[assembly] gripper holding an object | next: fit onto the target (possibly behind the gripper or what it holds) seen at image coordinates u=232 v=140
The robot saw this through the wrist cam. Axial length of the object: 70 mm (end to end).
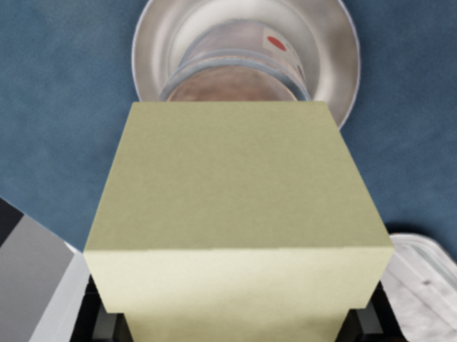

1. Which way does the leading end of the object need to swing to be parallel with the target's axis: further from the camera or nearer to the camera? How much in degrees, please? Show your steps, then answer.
Leading end at (228, 177)
50 mm back along its center line: (233, 273)
If it were straight, that would be at (214, 271)
The difference has a component of 0.3 px further from the camera
At about 1.91 px/mm, that's 0.3 / 1.91 = 0.2 mm
Its tail end leans asin(0.2 / 50) = 0° that way
Answer: 0°
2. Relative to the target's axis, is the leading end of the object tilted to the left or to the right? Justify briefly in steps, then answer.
Leading end at (228, 177)
50 mm back along its center line: (233, 273)
If it were straight, that would be at (214, 271)
The difference has a component of 19.1 px to the right
At about 3.08 px/mm, that's 19.1 / 3.08 = 6.2 mm
Its tail end leans asin(6.2 / 50) = 7° that way, so its leading end points to the left
Answer: Left
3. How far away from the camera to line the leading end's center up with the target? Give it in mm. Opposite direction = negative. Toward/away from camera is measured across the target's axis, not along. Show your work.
Leading end at (228, 177), target at (232, 140)
Gap along the axis ≈ 37.3 mm
Pushed straight on, it lands at (235, 132)
Its miss has a component of 8.1 px nearer to the camera
Scale that way ≈ 1.74 px/mm
Offset = 8.1 / 1.74 = 4.7 mm
Answer: 4.7
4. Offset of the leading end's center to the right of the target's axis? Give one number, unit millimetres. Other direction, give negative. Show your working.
Leading end at (228, 177), target at (232, 140)
Gap along the axis ≈ 37.3 mm
Pushed straight on, it lands at (235, 132)
Its miss has a component of 1.5 px to the right
Scale that way ≈ 1.99 px/mm
Offset = 1.5 / 1.99 = 0.8 mm
Answer: 0.8
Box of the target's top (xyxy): [152, 56, 315, 201]
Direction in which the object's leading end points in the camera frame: [-0.03, -0.69, 0.72]
